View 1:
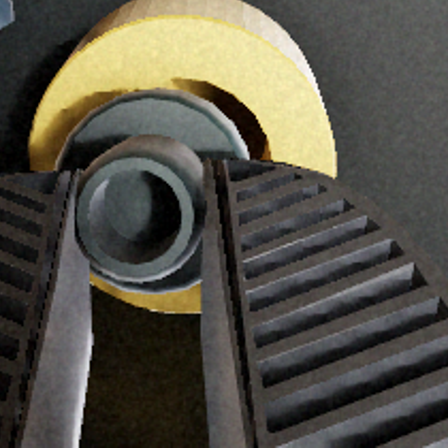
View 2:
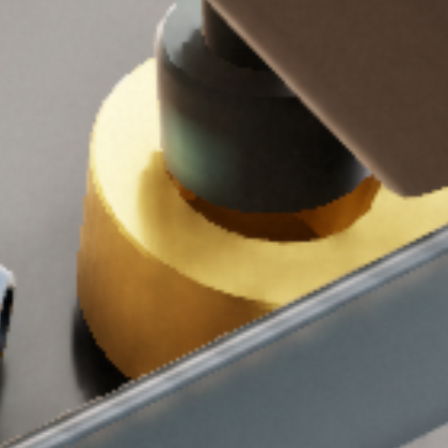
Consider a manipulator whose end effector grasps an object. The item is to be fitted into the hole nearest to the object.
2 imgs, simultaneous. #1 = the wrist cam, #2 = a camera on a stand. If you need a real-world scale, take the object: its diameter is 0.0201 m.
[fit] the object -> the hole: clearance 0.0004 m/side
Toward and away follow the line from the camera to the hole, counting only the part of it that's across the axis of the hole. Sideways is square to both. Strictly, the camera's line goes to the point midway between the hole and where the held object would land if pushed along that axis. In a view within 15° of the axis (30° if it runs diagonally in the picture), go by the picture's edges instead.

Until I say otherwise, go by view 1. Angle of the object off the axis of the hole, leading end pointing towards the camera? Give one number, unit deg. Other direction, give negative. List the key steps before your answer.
If it were straight, the object would be seen about 18° from end-on
It's seen about 7° from end-on
Its tail end leans 18 - 7 = 11° towards the camera, so its leading end points away from the camera
=> -11
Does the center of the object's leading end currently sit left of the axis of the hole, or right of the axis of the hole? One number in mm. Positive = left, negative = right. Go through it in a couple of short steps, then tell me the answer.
Leading end at [161, 178], hole at [180, 168]
Gap along the axis ≈ 3.6 mm
Pushed straight in, it lands at [163, 169]
Its miss has a component of 16.5 px left
Scale that way ≈ 8.73 px/mm
Offset = 16.5 / 8.73 = 1.9 mm
=> 1.9
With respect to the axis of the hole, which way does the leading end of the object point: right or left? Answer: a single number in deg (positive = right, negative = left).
3
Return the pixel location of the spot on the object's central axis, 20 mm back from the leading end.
[145, 200]
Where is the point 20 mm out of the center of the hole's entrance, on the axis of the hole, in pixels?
[170, 227]
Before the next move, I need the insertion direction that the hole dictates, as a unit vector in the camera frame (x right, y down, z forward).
[0.06, -0.13, 0.99]
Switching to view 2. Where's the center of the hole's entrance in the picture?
[270, 157]
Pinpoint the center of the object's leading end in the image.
[268, 145]
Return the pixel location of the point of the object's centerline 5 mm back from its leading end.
[269, 105]
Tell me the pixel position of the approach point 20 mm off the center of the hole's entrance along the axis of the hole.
[316, 4]
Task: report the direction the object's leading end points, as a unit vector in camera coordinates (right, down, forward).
[0.19, 0.70, 0.69]
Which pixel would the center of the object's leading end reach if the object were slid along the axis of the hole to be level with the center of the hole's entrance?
[261, 169]
